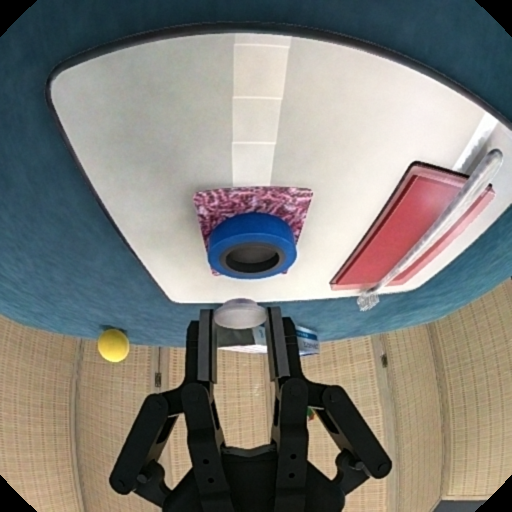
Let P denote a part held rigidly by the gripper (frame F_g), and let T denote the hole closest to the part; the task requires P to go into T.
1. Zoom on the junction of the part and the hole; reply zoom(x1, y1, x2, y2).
zoom(160, 200, 310, 350)
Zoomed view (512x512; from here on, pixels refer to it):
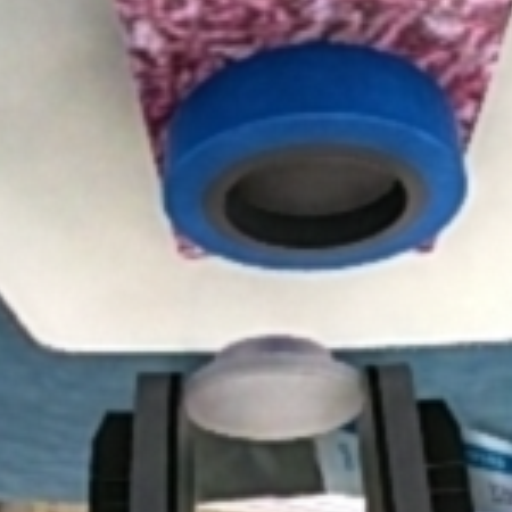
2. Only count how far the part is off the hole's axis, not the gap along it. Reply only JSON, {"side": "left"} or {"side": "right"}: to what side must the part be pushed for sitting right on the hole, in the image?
{"side": "right"}
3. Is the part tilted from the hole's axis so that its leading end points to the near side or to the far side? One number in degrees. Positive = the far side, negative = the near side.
6
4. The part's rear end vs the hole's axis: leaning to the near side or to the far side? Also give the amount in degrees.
Near side, 6°
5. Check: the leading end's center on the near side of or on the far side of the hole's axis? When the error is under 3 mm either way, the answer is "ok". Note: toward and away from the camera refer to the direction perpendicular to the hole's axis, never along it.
Far side
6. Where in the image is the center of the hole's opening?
(315, 207)
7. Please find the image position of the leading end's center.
(273, 361)
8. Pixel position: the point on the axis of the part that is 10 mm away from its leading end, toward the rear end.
(275, 419)
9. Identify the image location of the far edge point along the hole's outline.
(314, 249)
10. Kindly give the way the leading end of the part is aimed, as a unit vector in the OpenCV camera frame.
[-0.07, -0.80, 0.60]
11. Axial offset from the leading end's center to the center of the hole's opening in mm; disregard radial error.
23 mm
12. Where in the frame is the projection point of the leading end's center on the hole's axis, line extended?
(322, 338)
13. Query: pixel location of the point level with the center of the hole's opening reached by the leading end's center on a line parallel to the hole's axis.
(270, 237)
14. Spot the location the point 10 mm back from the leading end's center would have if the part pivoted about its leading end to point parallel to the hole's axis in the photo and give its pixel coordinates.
(274, 421)
